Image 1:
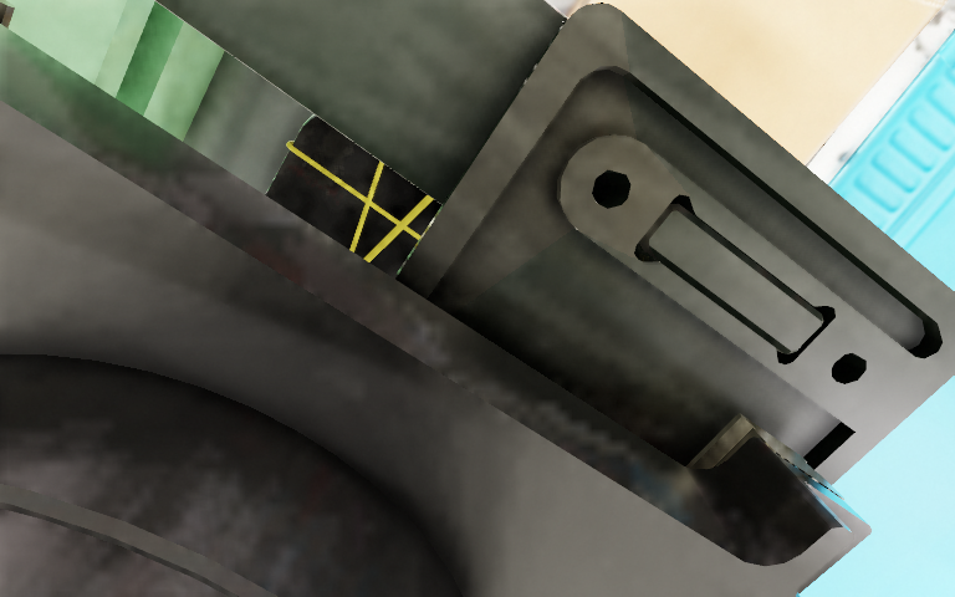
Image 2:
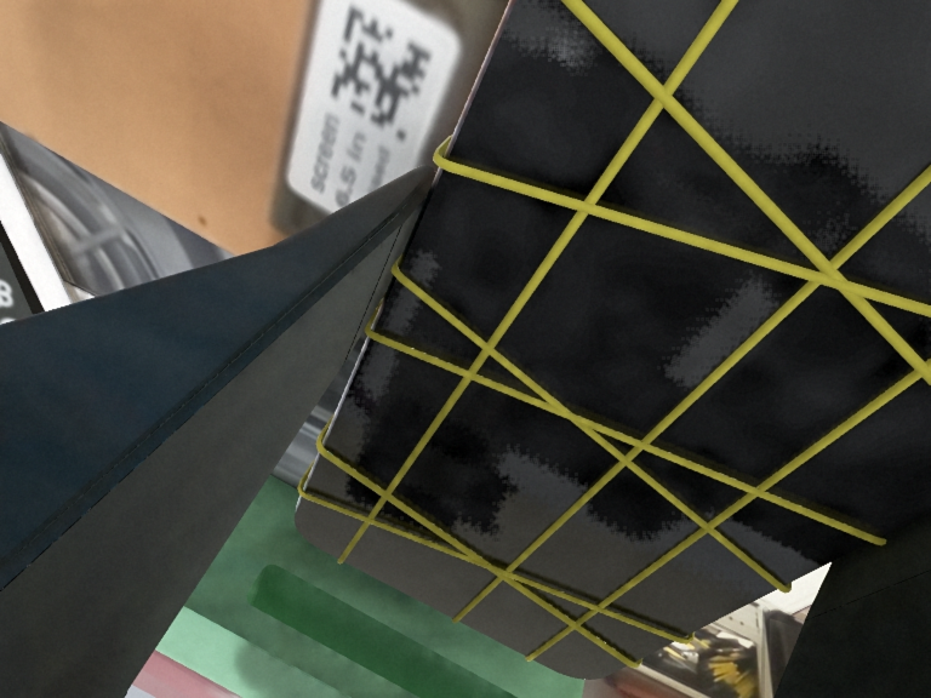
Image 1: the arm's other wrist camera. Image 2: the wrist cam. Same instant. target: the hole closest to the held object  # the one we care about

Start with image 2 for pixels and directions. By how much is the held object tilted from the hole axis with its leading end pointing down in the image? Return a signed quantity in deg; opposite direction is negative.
1

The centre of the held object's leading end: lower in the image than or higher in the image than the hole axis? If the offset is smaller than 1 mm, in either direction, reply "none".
higher

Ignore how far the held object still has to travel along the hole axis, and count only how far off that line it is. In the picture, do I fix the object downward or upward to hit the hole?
Fix it downward in the picture.

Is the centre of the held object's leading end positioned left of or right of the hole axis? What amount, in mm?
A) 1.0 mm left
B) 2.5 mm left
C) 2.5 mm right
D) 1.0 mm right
C

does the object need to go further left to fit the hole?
yes

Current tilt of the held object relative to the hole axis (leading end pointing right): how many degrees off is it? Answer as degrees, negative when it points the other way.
-1

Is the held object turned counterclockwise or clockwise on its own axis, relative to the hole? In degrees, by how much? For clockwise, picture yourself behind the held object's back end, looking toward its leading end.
counterclockwise, 2°

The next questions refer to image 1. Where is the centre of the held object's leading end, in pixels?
[246, 224]

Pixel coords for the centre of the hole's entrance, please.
[114, 144]

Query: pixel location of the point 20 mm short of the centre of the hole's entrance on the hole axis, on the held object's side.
[195, 193]

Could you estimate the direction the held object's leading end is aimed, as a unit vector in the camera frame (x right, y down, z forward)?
[-0.82, -0.53, -0.21]

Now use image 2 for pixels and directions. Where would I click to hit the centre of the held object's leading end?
[441, 596]

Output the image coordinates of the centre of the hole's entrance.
[388, 652]

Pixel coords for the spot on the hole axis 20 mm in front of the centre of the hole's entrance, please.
[413, 627]

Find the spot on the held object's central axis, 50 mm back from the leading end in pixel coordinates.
[551, 484]

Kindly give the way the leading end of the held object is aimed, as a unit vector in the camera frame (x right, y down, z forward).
[-0.39, 0.65, 0.65]

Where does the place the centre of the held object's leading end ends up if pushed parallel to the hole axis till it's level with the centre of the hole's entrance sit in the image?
[399, 641]

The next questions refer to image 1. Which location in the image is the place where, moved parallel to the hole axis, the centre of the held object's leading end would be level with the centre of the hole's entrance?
[123, 149]

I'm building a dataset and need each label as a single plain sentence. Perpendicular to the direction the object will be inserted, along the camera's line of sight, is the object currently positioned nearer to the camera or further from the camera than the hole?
It is positioned further from the camera.

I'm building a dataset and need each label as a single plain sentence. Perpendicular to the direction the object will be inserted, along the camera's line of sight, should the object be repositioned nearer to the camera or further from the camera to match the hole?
It should be repositioned nearer to the camera.

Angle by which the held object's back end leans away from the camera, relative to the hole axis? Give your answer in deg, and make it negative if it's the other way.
1

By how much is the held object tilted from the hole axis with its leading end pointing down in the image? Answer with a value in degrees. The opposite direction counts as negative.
-1
